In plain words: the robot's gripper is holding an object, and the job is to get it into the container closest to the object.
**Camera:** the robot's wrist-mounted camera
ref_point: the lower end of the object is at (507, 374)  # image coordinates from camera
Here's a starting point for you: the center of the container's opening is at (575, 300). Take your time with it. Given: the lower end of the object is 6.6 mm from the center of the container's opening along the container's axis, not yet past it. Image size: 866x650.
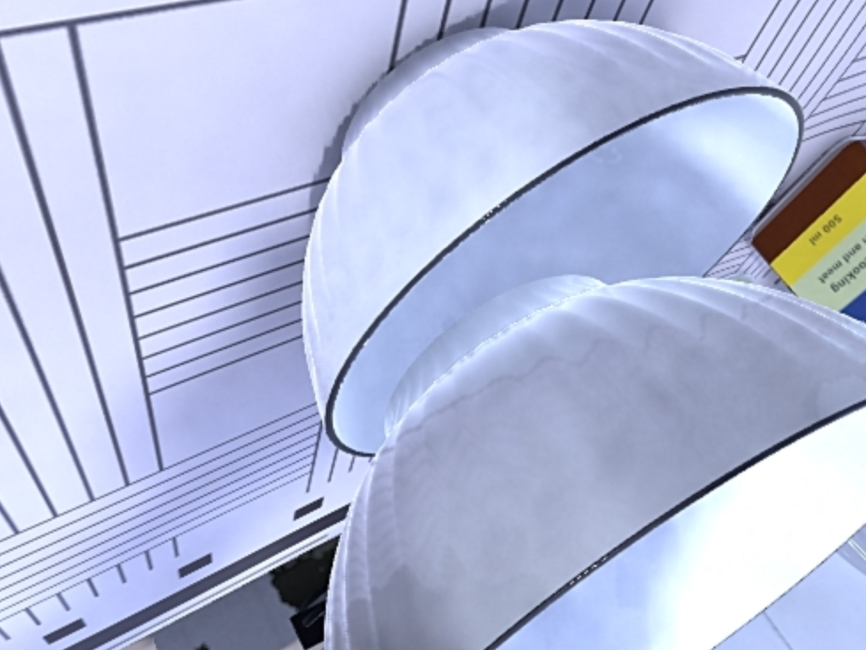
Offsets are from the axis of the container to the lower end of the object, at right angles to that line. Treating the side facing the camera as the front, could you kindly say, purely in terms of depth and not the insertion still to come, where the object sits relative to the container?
In front of it

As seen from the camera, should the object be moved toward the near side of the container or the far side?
far

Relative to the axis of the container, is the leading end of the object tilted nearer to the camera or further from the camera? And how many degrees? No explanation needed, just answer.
11.9° further

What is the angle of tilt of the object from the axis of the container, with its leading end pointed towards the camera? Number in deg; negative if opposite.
-11.9
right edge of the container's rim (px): (796, 146)
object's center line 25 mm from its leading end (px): (574, 474)
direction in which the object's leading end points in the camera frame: [-0.49, -0.67, 0.56]
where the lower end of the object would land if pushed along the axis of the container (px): (489, 349)
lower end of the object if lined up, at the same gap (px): (593, 324)
